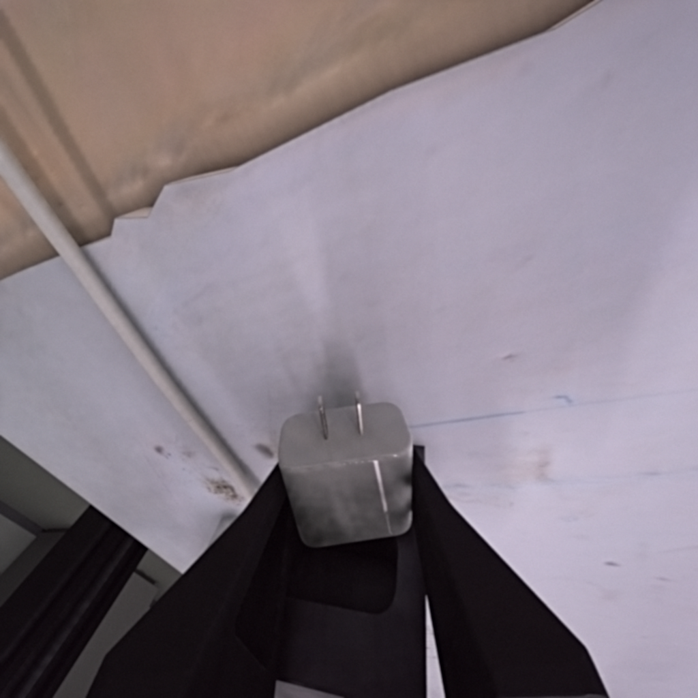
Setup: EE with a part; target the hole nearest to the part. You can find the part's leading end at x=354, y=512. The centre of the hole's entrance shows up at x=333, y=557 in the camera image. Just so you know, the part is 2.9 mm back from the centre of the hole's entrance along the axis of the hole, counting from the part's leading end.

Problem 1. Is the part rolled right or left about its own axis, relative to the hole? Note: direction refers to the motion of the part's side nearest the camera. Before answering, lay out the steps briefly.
Across its leading end, its midline runs from x=301, y=520 to x=406, y=504
Matched to the hole, that would run from x=304, y=505 to x=408, y=518
So it's rolled about 17° right
Answer: Right
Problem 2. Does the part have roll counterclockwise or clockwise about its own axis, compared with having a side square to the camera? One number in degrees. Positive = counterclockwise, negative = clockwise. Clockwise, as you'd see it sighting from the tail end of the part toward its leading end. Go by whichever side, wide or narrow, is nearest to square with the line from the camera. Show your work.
Across its leading end, its midline runs from x=301, y=520 to x=406, y=504
Square to the camera, that would run from x=301, y=520 to x=406, y=503
So it's rolled about 1° clockwise
Answer: -1
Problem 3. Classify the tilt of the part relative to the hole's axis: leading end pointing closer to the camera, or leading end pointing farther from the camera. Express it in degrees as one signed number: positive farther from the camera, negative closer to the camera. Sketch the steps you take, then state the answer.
Leading end at x=354, y=512
50 mm back along its center line: x=342, y=428
If it were straight, that would be at x=344, y=435
The difference has a component of 7.8 px farther from the camera
At about 2.15 px/mm, that's 7.8 / 2.15 = 3.6 mm
Its tail end leans asin(3.6 / 50) = 4° that way, so its leading end points closer to the camera
Answer: -4
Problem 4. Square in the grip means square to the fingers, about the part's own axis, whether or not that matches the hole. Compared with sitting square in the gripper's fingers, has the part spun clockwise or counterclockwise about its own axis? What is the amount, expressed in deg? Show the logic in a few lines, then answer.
Across its leading end, its midline runs from x=301, y=520 to x=406, y=504
Square in the fingers, that would run from x=302, y=514 to x=407, y=509
So it's rolled about 6° counterclockwise
Answer: 6° counterclockwise
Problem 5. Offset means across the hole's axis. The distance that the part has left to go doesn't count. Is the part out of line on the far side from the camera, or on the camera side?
On the far side from the camera, 14.9 mm.
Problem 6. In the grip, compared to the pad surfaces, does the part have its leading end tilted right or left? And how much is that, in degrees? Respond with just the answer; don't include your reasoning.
0°
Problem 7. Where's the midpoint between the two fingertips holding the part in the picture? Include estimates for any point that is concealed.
x=349, y=459
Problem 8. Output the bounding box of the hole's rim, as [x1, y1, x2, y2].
[267, 514, 397, 613]
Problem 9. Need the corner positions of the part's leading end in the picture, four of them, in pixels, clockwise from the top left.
x=302, y=492, x=399, y=478, x=414, y=534, x=300, y=552
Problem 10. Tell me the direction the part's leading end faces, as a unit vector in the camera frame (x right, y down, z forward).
[0.09, 0.86, 0.50]
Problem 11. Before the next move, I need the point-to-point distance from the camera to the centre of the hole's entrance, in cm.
15.5 cm
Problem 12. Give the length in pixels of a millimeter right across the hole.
2.5
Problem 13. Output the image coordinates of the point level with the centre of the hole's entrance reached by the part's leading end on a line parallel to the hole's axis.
x=354, y=515
